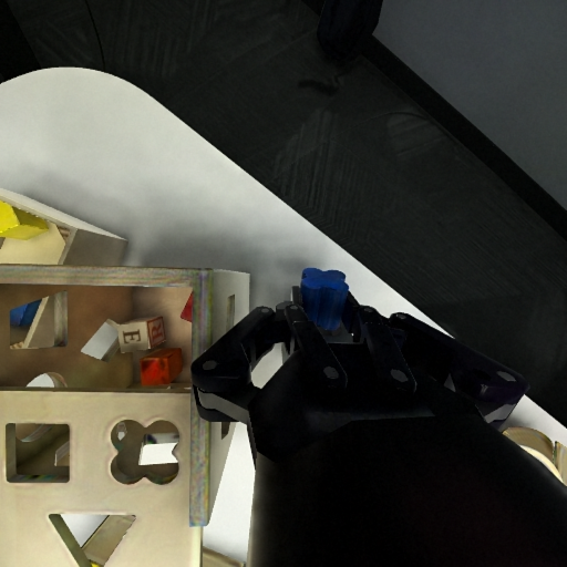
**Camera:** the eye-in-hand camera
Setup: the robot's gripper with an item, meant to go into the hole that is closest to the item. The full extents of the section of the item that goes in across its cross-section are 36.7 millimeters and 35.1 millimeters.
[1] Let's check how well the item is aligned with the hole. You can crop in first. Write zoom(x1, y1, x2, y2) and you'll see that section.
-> zoom(260, 230, 380, 350)
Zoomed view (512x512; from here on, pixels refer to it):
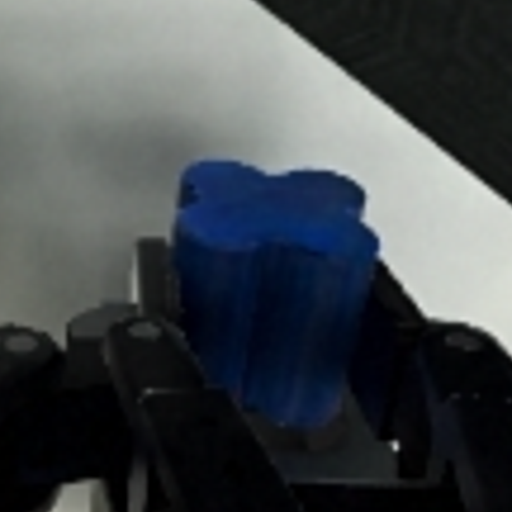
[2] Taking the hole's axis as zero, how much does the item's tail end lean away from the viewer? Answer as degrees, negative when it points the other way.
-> -2.7
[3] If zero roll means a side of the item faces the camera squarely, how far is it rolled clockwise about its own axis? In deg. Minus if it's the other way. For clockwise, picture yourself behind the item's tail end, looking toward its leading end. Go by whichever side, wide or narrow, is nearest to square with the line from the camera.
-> -6.1
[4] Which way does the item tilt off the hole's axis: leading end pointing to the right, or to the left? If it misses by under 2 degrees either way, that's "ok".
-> ok
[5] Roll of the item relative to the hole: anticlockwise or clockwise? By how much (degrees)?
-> Clockwise, 9.7 degrees
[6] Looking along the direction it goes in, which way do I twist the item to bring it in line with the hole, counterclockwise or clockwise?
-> Twist it 9.7° counterclockwise.
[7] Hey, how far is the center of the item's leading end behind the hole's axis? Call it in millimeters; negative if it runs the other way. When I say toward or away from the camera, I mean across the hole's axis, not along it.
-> -0.3
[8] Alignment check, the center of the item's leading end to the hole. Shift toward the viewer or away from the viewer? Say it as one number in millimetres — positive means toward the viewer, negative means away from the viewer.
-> -0.3
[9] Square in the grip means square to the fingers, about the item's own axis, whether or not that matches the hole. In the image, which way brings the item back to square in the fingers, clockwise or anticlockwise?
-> anticlockwise
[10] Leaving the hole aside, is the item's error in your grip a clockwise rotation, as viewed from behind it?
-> Yes
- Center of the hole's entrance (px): [242, 391]
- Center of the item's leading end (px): [246, 367]
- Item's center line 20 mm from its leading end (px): [258, 289]
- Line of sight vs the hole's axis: 52.5 degrees
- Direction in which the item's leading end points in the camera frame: [-0.04, 0.86, 0.50]
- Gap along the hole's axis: 6.7 mm
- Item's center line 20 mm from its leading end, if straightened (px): [258, 286]
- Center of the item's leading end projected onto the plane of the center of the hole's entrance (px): [242, 392]
